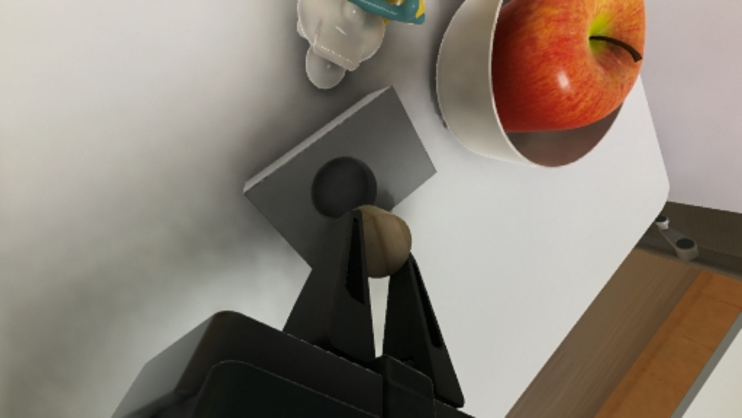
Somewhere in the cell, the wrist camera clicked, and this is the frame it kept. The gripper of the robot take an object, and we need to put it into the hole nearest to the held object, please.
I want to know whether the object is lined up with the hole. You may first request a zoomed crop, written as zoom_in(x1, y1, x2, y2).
zoom_in(230, 140, 440, 350)
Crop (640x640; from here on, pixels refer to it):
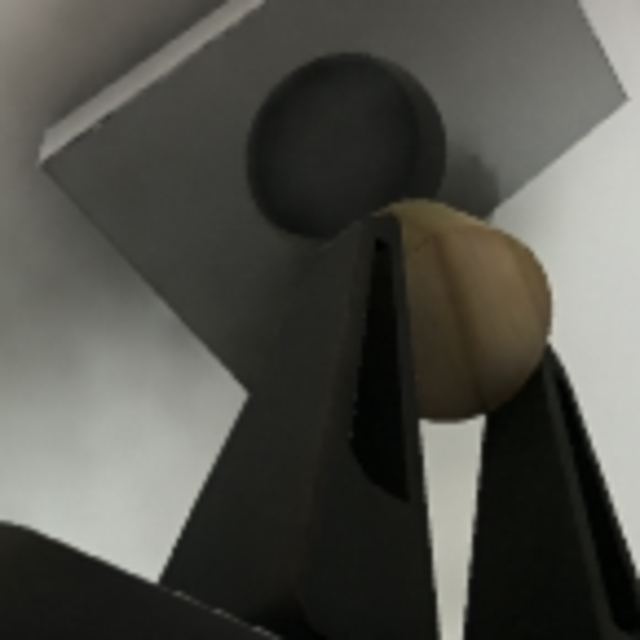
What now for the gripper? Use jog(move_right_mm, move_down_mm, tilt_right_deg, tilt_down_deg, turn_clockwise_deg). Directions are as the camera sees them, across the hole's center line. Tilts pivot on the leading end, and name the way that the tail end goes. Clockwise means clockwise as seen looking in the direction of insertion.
jog(-10.0, -23.4, -2, 2, 0)
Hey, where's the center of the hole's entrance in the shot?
[350, 158]
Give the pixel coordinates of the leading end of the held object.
[411, 287]
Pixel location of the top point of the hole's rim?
[348, 52]
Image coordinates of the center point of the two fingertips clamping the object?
[451, 286]
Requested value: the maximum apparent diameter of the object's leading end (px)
179 px
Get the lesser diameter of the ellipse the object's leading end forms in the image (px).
157 px
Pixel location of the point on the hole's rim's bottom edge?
[353, 258]
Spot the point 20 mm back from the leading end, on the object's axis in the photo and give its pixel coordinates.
[461, 324]
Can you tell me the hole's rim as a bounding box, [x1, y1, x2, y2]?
[246, 53, 446, 258]
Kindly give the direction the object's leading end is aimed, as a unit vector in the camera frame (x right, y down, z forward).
[-0.40, -0.20, 0.89]
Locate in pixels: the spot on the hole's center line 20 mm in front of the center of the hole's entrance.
[391, 184]
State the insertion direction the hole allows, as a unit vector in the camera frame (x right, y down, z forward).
[-0.38, -0.24, 0.90]
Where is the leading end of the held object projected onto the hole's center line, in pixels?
[353, 160]
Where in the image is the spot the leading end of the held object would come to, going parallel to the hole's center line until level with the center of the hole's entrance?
[408, 284]
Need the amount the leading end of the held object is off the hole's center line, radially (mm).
25.4 mm
